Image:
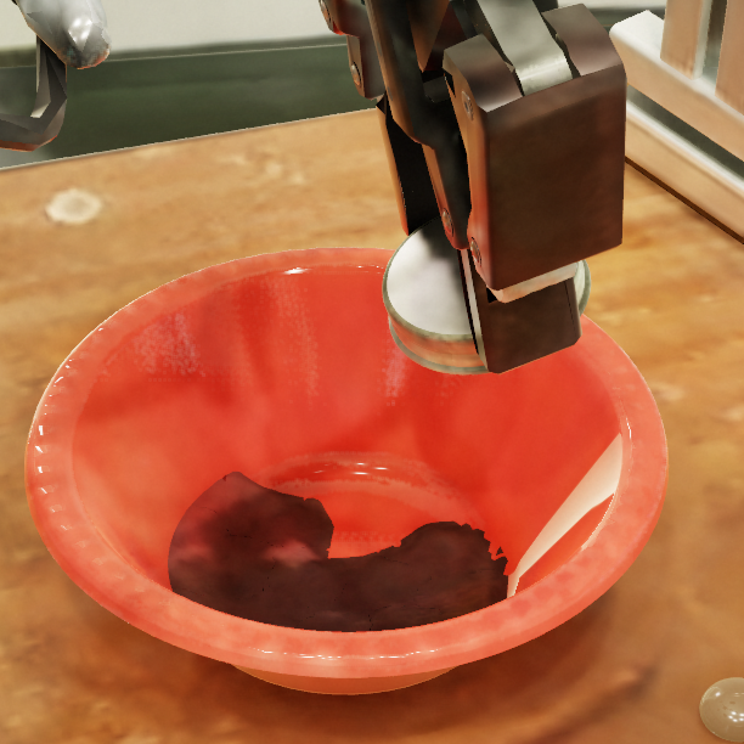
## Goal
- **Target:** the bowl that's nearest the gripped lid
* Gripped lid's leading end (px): (489,301)
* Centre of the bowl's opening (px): (345,430)
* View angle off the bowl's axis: 48°
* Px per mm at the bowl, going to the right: 4.4
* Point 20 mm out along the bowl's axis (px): (346,364)
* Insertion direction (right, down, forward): [-0.01, 0.76, 0.65]
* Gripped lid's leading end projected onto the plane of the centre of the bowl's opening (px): (481,440)
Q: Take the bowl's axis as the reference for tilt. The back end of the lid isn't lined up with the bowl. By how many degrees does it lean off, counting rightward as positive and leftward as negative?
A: -16°
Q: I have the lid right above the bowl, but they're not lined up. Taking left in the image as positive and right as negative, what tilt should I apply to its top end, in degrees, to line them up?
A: -16°
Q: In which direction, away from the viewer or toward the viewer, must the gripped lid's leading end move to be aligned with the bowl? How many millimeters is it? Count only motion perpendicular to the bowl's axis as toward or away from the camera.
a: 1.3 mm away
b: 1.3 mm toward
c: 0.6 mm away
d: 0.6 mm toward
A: a
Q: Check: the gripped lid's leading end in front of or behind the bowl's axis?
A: In front
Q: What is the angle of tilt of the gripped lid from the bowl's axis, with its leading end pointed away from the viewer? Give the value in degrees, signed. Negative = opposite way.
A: 6
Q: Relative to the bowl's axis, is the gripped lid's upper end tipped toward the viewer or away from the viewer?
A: Toward
